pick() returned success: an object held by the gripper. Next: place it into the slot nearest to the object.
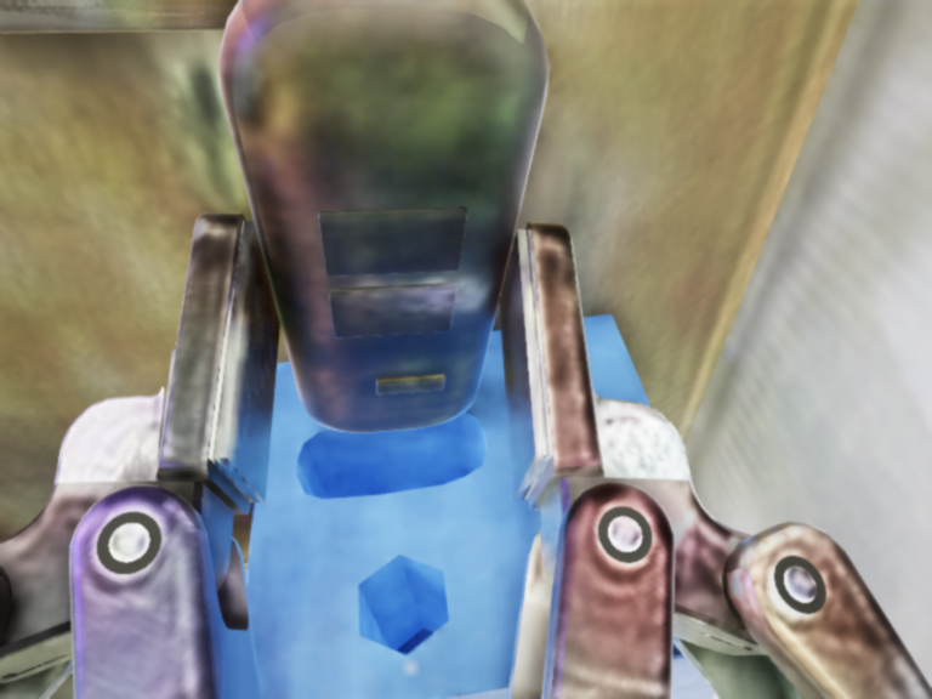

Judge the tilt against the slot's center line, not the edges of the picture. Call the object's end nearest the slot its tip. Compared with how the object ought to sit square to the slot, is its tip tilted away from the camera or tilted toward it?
Away from the camera
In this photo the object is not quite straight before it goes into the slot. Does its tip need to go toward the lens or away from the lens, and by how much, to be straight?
Toward the lens, 12°
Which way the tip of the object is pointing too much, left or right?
It points too much to the left.
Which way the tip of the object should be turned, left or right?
It should be turned to the right.
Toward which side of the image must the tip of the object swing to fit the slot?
Right
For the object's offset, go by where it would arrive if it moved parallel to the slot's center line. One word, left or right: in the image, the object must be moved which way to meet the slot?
left
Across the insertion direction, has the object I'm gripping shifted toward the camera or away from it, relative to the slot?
It has shifted away from the camera.
